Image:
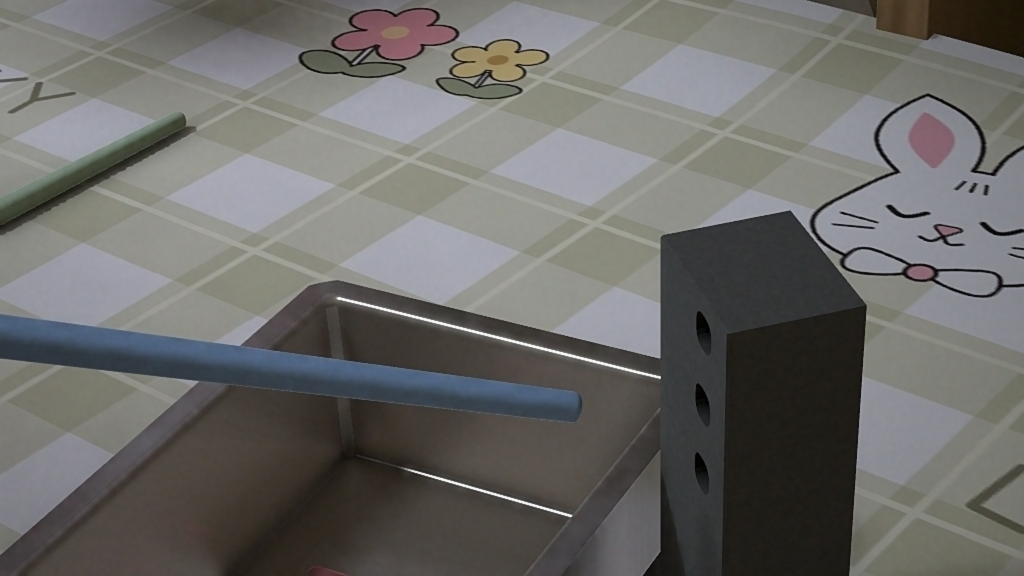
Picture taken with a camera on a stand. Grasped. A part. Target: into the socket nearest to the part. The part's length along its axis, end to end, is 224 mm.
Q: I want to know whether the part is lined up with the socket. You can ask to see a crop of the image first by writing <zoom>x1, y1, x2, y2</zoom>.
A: <zoom>440, 210, 780, 550</zoom>
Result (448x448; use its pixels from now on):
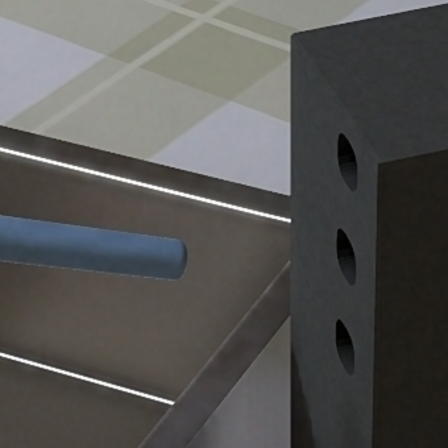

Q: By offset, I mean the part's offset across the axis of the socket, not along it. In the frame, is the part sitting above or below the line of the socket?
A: Above

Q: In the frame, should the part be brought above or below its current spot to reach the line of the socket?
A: Below
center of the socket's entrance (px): [346, 257]
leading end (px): [185, 261]
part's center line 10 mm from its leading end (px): [109, 251]
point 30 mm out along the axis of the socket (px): [127, 303]
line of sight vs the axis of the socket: 73 degrees

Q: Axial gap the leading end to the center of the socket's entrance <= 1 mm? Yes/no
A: no
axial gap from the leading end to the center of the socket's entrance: 21.5 mm
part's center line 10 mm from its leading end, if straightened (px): [111, 276]
